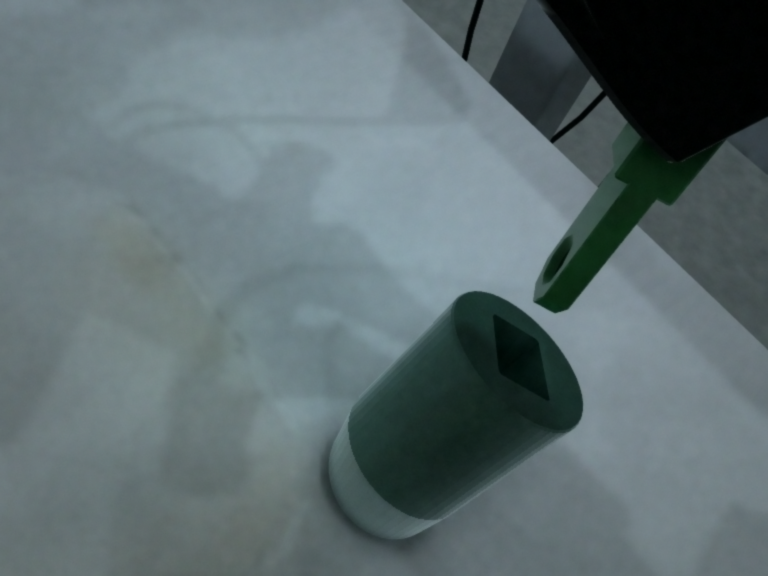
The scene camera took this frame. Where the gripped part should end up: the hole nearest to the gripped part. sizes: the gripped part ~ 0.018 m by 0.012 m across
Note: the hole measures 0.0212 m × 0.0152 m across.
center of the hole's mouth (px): (520, 355)
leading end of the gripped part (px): (545, 298)
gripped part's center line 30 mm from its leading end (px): (625, 192)
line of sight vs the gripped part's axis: 61 degrees
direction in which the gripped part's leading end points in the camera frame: [-0.38, 0.72, 0.59]
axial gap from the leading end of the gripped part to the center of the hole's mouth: 15 mm
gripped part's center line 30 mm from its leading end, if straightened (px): (649, 205)
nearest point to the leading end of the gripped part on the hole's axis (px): (563, 318)
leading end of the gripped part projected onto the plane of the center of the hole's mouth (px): (502, 336)
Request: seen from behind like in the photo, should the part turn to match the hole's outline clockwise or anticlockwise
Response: anticlockwise
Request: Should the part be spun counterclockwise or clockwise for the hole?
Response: Counterclockwise
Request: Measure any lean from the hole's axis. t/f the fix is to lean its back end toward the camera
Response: false
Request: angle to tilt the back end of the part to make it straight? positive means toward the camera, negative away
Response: -7°
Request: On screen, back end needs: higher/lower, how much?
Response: Lower, 9°
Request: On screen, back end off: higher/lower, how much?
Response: Higher, 9°
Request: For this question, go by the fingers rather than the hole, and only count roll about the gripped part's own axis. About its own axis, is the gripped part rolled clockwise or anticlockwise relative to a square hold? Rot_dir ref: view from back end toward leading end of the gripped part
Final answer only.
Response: clockwise
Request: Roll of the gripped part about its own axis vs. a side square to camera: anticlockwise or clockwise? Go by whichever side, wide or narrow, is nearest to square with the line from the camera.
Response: anticlockwise
